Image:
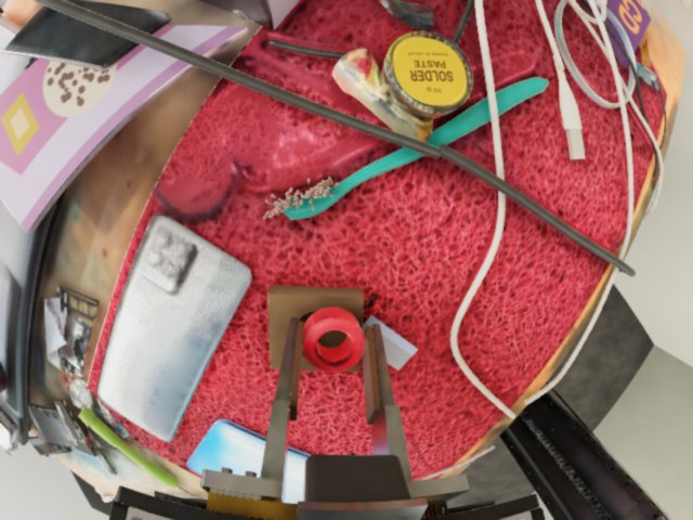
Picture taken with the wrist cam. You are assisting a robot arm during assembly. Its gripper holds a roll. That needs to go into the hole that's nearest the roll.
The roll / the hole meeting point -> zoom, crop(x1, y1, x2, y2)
crop(250, 240, 410, 400)
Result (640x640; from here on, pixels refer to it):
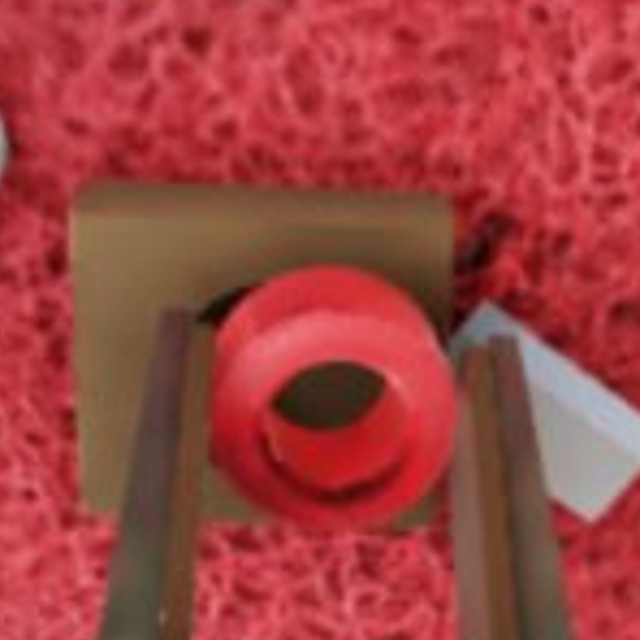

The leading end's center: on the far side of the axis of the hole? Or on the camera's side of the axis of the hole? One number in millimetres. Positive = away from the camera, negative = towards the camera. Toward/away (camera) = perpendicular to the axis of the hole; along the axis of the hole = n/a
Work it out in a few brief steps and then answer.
Leading end at (324, 374), hole at (282, 389)
Gap along the axis ≈ 5.1 mm
Pushed straight in, it lands at (323, 358)
Its miss has a component of 30.7 px towards the camera
Scale that way ≈ 6.59 px/mm
Offset = 30.7 / 6.59 = 4.7 mm
Final answer: -4.7

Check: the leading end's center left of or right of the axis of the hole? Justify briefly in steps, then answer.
Leading end at (324, 374), hole at (282, 389)
Gap along the axis ≈ 5.1 mm
Pushed straight in, it lands at (323, 358)
Its miss has a component of 41.4 px right
Scale that way ≈ 7.3 px/mm
Offset = 41.4 / 7.3 = 5.7 mm
Final answer: Right

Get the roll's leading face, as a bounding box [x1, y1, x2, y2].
[207, 265, 439, 476]

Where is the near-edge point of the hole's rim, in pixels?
(282, 281)

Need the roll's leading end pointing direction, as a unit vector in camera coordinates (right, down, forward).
[-0.14, -0.20, 0.97]

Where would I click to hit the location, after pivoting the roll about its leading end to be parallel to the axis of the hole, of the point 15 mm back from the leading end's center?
(325, 427)

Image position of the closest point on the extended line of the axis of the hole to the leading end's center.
(281, 405)
